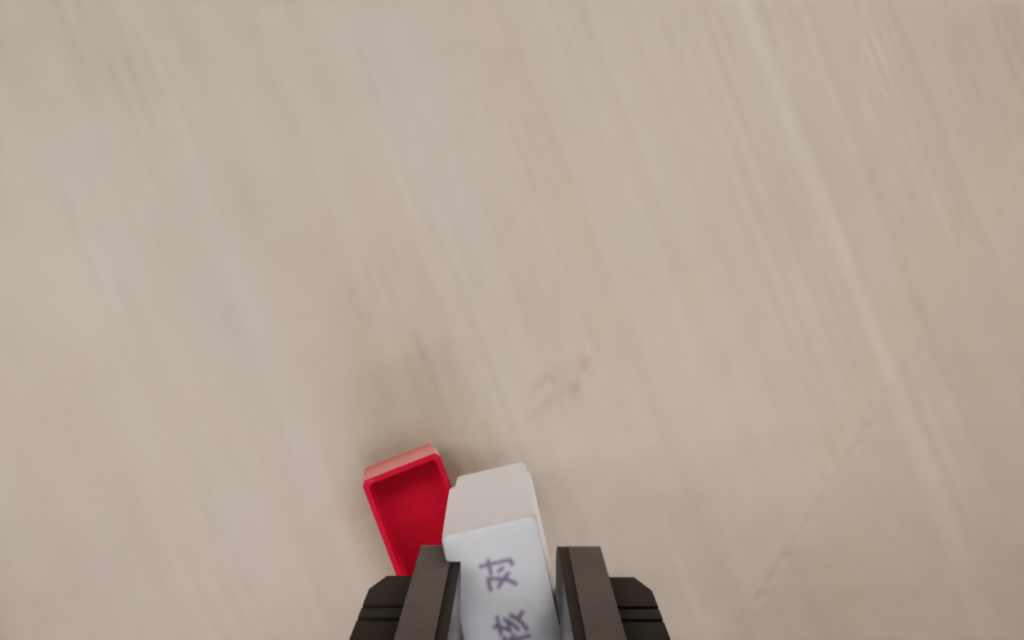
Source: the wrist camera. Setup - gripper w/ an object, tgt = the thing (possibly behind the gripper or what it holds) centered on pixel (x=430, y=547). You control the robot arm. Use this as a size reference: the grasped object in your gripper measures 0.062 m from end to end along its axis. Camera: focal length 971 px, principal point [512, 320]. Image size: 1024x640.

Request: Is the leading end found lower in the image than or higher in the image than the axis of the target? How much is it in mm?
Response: 0.2 mm higher

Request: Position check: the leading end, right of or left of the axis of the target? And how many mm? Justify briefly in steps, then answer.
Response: Leading end at [508, 548], target at [430, 547]
Gap along the axis ≈ 4.0 mm
Pushed straight in, it lands at [505, 544]
Its miss has a component of 75.3 px right
Scale that way ≈ 4.63 px/mm
Offset = 75.3 / 4.63 = 16.3 mm
So: 16.3 mm right

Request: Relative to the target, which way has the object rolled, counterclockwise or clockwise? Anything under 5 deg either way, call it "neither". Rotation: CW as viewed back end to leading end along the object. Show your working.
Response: Across its leading end, its midline runs from [473, 556] to [542, 540]
Matched to the target, that would run from [475, 561] to [541, 535]
So it's rolled about 8° clockwise
So: Clockwise

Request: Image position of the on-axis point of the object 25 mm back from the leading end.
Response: [509, 576]

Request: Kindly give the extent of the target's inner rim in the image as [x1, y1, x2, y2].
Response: [366, 457, 493, 638]

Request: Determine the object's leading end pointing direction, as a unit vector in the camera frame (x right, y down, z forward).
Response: [-0.01, 0.03, 1.00]

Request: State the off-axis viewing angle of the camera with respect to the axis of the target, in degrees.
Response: 12

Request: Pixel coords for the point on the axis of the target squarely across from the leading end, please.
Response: [431, 551]

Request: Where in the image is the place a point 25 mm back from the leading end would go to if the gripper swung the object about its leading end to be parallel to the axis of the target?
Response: [526, 577]
